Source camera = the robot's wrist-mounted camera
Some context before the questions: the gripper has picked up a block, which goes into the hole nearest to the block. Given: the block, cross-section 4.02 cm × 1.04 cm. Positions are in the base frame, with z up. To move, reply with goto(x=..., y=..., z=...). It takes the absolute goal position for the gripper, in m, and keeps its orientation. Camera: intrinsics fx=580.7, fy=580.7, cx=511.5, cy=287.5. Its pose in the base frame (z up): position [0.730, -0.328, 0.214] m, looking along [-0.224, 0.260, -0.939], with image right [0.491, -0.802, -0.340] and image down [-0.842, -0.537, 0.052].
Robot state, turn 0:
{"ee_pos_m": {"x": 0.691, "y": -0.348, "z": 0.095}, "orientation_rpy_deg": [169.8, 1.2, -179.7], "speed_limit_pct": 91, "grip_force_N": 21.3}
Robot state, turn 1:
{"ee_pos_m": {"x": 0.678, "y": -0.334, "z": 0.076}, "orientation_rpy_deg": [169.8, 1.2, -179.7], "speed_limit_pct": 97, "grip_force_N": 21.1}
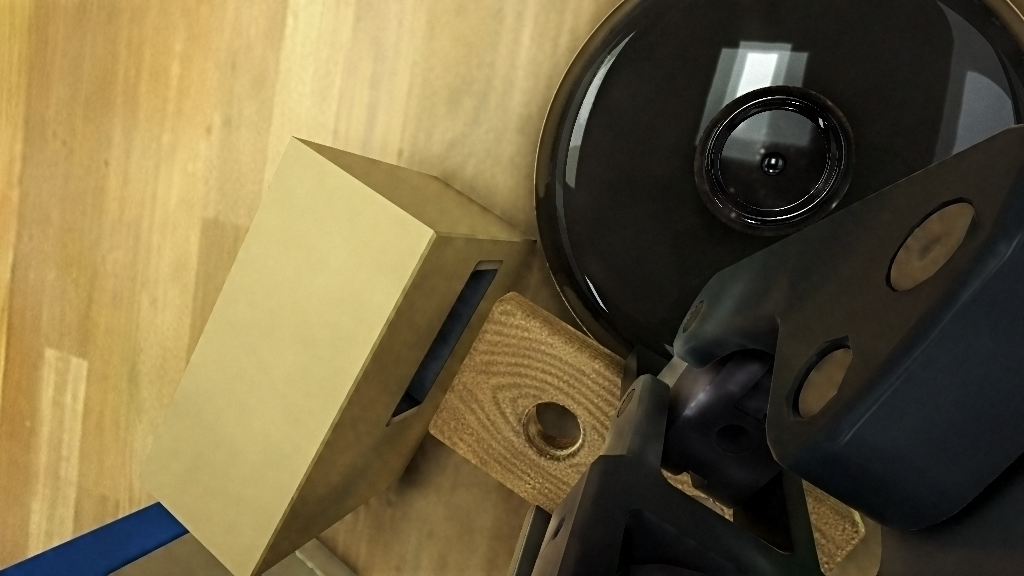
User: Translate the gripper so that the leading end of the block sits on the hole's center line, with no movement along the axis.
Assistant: goto(x=0.674, y=-0.334, z=0.065)
